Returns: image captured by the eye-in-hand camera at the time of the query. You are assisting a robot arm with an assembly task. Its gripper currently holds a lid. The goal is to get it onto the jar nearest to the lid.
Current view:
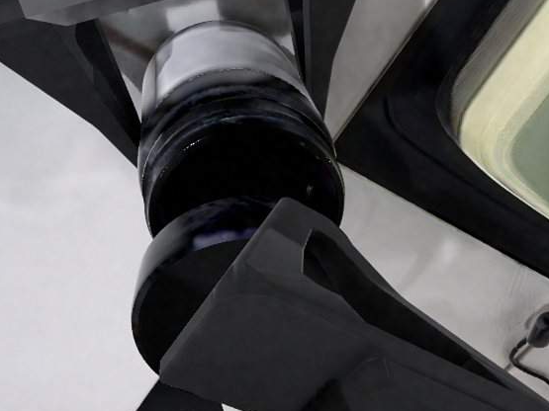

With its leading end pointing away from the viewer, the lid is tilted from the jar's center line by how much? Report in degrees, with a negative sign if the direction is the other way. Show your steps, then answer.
Leading end at (251, 289)
10 mm back along its center line: (252, 312)
If it were straight, that would be at (256, 311)
The difference has a component of 0.4 px toward the viewer
At about 2.64 px/mm, that's 0.4 / 2.64 = 0.2 mm
Its back end leans asin(0.2 / 10) = 1° that way, so its leading end points away from the viewer
Answer: 1
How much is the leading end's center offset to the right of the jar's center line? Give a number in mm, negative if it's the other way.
-4.1
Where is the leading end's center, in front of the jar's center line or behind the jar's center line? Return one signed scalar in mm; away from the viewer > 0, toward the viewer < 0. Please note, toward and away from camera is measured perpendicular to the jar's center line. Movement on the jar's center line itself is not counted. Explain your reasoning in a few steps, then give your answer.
Leading end at (251, 289), jar at (249, 215)
Gap along the axis ≈ 12.3 mm
Pushed straight on, it lands at (246, 263)
Its miss has a component of 46.0 px away from the viewer
Scale that way ≈ 2.69 px/mm
Offset = 46.0 / 2.69 = 17.1 mm
Answer: 17.1
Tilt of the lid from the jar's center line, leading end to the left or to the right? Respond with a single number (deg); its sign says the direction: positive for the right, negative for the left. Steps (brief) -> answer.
Leading end at (251, 289)
10 mm back along its center line: (252, 312)
If it were straight, that would be at (256, 311)
The difference has a component of 3.5 px to the left
At about 3.6 px/mm, that's 3.5 / 3.6 = 1.0 mm
Its back end leans asin(1.0 / 10) = 6° that way, so its leading end points to the right
Answer: 6
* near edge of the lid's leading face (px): (230, 195)
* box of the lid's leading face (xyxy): [137, 195, 361, 365]
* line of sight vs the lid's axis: 40°
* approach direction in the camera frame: [-0.19, -0.58, 0.79]
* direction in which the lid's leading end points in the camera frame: [-0.09, -0.58, 0.81]
